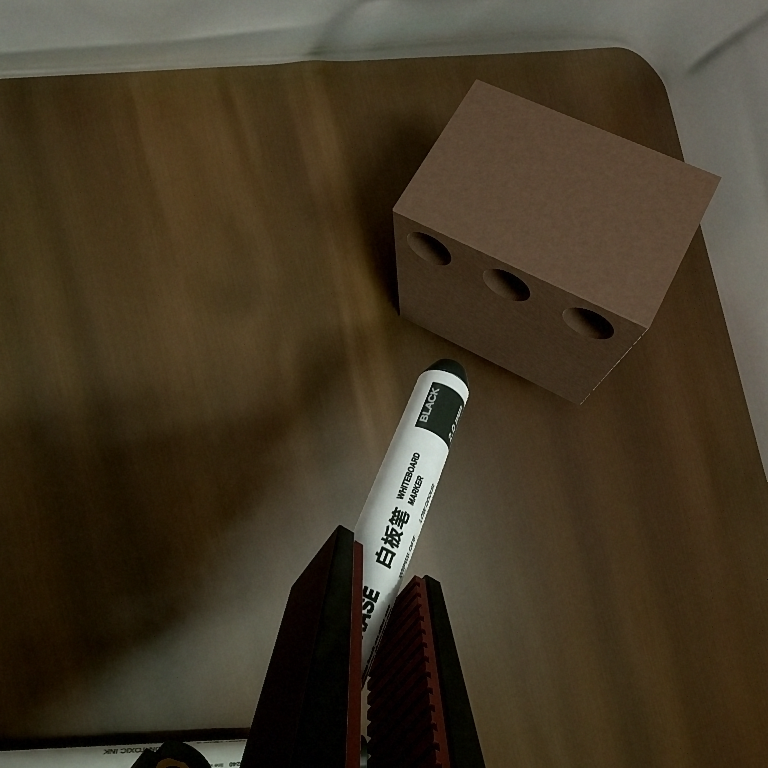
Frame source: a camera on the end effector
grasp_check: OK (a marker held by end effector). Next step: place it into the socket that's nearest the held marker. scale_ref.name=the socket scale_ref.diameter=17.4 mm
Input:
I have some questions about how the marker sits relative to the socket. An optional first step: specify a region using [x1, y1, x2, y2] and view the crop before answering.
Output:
[270, 220, 640, 590]
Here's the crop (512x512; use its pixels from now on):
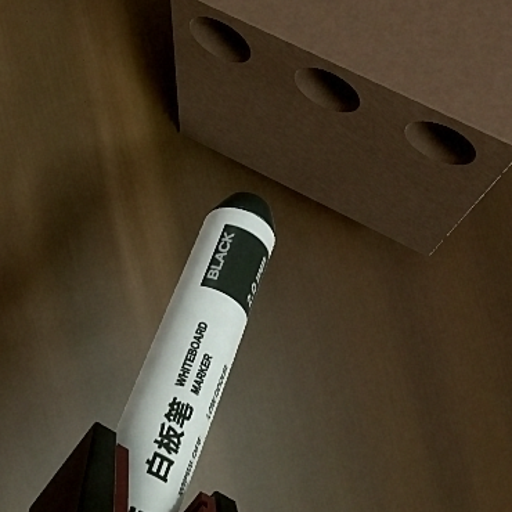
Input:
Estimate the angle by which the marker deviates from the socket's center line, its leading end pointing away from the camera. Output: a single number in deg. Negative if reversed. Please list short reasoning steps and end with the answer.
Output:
If it were straight, the marker would be seen about 72° from end-on
It's seen about 53° from end-on
Its rear end leans 72 - 53 = 19° nearer to the camera, so its leading end points further from the camera
Answer: 19
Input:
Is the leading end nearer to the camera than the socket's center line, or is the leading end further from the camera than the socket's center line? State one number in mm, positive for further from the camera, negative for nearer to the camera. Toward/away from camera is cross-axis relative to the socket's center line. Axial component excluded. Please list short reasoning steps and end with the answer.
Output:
Leading end at [249, 205], socket at [326, 90]
Gap along the axis ≈ 35.3 mm
Pushed straight in, it lands at [318, 85]
Its miss has a component of 0.3 px nearer to the camera
Scale that way ≈ 1.96 px/mm
Offset = 0.3 / 1.96 = 0.2 mm
Answer: -0.2
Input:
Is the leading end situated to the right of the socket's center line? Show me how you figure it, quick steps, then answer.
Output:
Leading end at [249, 205], socket at [326, 90]
Gap along the axis ≈ 35.3 mm
Pushed straight in, it lands at [318, 85]
Its miss has a component of 10.0 px to the left
Scale that way ≈ 4.14 px/mm
Offset = 10.0 / 4.14 = 2.4 mm
Answer: no
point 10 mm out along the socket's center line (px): [308, 123]
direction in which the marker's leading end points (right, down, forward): [0.35, -0.75, 0.56]
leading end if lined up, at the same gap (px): [258, 211]
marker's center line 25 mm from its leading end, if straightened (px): [197, 297]
